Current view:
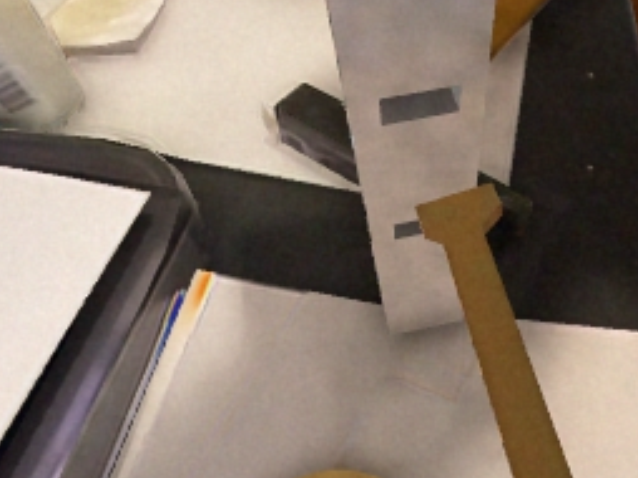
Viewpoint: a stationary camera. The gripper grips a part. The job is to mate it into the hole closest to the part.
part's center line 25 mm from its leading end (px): [525, 408]
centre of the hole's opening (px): [420, 105]
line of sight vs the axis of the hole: 46°

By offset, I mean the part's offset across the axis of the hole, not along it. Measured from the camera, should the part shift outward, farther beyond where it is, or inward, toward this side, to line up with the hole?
Outward

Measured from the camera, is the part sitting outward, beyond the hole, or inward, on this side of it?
Inward
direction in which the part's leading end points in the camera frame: [-0.22, -0.77, 0.60]
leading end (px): [454, 200]
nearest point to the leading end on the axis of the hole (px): [456, 218]

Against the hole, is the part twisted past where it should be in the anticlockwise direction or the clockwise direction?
anticlockwise

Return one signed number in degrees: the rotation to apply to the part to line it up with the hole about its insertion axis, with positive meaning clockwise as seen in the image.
9
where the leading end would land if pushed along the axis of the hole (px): [417, 85]
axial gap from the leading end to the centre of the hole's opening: 21.3 mm
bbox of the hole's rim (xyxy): [378, 84, 461, 125]
